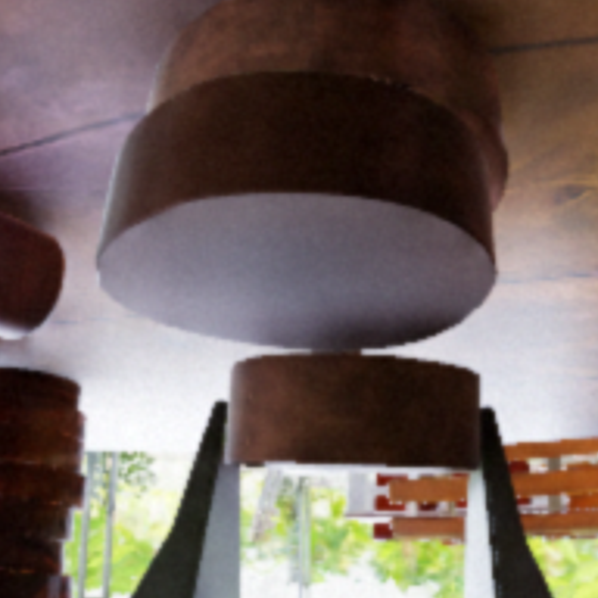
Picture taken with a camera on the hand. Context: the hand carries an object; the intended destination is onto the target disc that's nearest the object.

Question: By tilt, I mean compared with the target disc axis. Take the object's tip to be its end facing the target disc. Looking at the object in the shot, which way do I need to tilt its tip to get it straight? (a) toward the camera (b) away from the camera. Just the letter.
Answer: b
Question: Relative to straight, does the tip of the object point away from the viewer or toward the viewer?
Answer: toward
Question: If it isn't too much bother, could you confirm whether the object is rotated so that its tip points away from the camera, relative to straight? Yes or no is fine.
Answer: No
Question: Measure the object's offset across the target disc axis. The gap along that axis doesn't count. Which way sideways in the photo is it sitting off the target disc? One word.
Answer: right
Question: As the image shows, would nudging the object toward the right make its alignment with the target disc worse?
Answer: Yes
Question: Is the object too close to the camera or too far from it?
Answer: Too far
